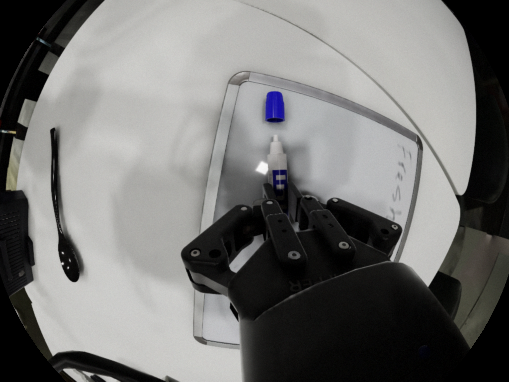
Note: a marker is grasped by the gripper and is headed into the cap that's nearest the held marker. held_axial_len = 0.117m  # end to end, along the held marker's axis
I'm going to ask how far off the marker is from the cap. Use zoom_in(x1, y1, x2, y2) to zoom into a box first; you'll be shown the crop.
zoom_in(230, 90, 330, 190)
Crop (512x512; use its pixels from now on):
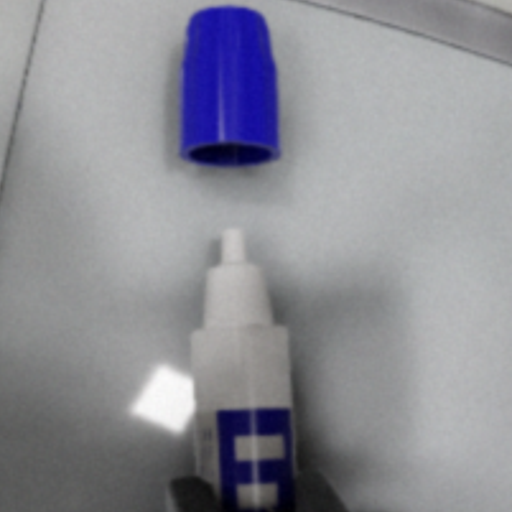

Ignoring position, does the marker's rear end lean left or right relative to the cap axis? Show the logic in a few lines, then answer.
Leading end at (232, 231)
30 mm back along its center line: (242, 395)
If it were straight, that would be at (232, 395)
The difference has a component of 9.5 px right
At about 5.58 px/mm, that's 9.5 / 5.58 = 1.7 mm
Its rear end leans asin(1.7 / 30) = 3° that way, so its leading end points left
=> right

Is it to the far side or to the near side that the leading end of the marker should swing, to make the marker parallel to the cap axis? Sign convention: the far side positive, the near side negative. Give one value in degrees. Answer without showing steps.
-2

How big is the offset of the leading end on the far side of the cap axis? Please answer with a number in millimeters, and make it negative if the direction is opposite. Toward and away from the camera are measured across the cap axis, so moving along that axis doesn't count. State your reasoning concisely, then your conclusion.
Leading end at (232, 231), cap at (230, 154)
Gap along the axis ≈ 13.7 mm
Pushed straight in, it lands at (231, 159)
Its miss has a component of 4.4 px to the far side
Scale that way ≈ 1.42 px/mm
Offset = 4.4 / 1.42 = 3.1 mm
=> 3.1
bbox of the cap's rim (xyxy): [188, 143, 271, 165]
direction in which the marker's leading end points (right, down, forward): [-0.05, -1.00, -0.07]
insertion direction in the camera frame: [0.00, -0.99, -0.12]
